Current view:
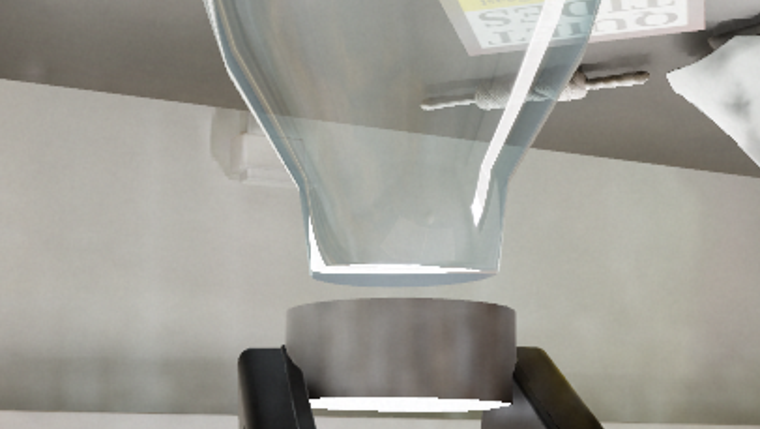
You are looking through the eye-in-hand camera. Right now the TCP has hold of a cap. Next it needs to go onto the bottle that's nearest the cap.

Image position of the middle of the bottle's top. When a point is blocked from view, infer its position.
[403, 274]
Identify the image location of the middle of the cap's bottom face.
[398, 313]
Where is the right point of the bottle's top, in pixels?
[501, 272]
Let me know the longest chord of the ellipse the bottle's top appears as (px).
191 px
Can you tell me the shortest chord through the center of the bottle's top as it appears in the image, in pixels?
29 px
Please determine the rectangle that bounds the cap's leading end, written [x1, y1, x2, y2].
[286, 297, 515, 326]
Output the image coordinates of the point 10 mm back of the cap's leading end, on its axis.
[398, 389]
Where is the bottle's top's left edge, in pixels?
[308, 276]
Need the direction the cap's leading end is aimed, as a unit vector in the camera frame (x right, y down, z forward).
[0.02, -0.99, 0.12]
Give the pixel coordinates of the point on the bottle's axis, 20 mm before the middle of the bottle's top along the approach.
[405, 423]
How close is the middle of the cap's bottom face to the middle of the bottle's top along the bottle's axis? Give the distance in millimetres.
6 mm
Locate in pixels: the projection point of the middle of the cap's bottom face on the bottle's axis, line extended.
[404, 316]
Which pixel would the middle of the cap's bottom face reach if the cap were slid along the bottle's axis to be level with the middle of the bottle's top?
[398, 269]
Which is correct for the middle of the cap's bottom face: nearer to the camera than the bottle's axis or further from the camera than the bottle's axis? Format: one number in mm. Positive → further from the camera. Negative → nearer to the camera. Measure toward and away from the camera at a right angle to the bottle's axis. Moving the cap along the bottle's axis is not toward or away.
-4
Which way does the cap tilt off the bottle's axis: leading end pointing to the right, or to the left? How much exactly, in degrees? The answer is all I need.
right, 1 degree
